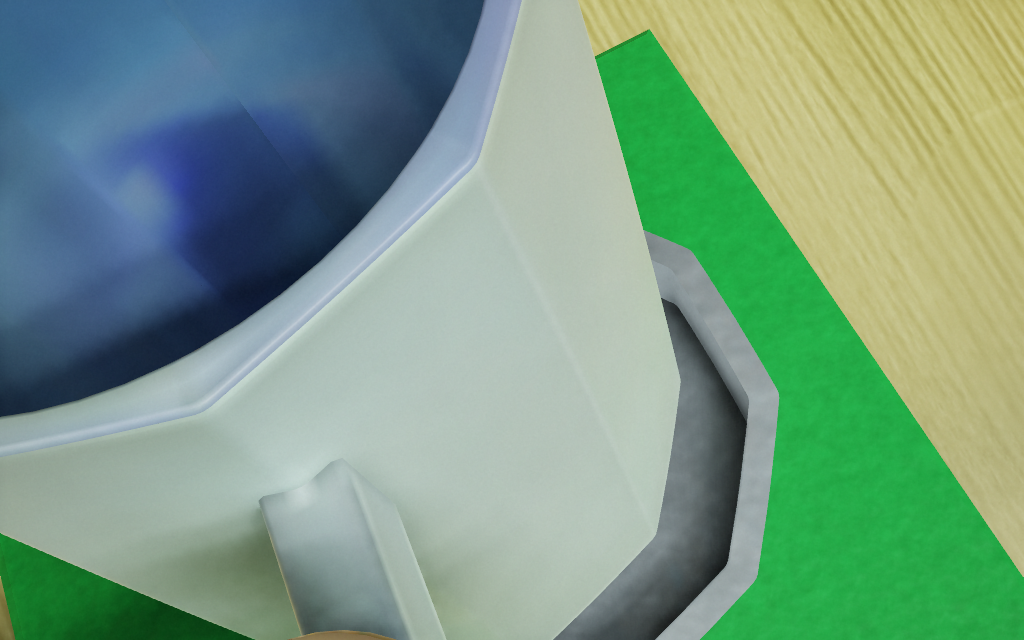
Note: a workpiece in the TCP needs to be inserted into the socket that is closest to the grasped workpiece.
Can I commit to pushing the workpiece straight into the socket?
Not yet. Tilt the workpiece's back end 3° right, pivoting on its leading end. Shift the workpiece 7 mm right. Then push it straight in.

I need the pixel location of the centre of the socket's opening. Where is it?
(485,444)

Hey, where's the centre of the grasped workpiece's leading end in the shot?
(434,429)

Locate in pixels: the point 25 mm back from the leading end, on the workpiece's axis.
(382,369)

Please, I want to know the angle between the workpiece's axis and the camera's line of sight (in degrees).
27

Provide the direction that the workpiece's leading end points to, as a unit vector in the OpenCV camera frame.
[0.24, 0.43, 0.87]

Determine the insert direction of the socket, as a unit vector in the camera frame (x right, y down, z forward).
[0.19, 0.41, 0.89]

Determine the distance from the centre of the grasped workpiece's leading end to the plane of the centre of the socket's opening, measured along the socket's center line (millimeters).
6

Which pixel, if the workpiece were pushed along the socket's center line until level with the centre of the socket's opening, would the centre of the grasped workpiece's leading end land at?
(442,440)

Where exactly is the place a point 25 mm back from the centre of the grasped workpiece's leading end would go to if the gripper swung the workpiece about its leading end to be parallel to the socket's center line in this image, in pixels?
(390,373)
